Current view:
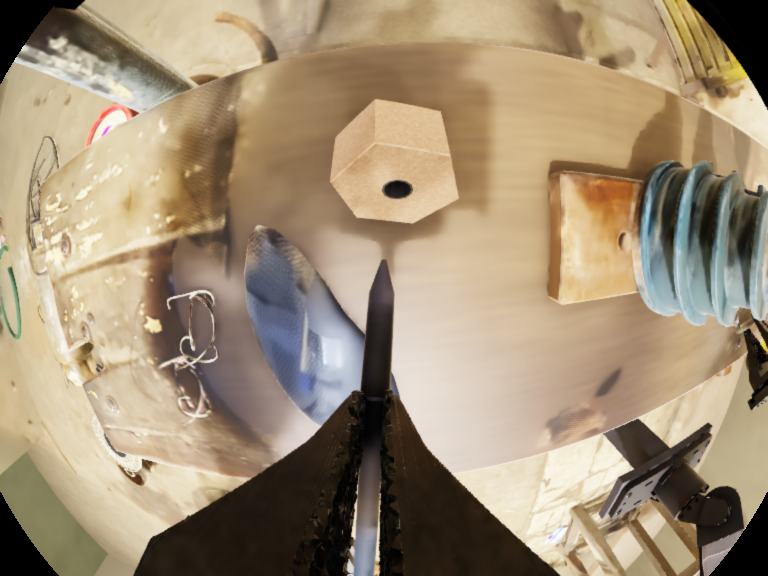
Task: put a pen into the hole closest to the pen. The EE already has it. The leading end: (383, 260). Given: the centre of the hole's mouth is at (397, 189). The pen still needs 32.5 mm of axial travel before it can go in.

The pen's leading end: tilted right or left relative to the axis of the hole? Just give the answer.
Right
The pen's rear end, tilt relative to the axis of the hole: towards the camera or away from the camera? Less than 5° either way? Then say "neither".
neither
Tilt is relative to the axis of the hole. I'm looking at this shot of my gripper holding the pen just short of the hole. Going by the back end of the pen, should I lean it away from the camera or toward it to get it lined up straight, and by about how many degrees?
Toward the camera, 3°
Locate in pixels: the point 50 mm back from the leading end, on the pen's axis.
(374, 403)
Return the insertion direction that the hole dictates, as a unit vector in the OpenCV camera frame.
[-0.01, -0.94, 0.35]
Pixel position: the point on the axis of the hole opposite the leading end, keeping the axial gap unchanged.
(400, 260)
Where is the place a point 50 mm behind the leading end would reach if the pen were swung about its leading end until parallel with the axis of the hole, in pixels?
(385, 403)
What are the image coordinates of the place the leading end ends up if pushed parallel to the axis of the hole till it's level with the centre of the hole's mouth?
(382, 190)
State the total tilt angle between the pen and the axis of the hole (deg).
5°
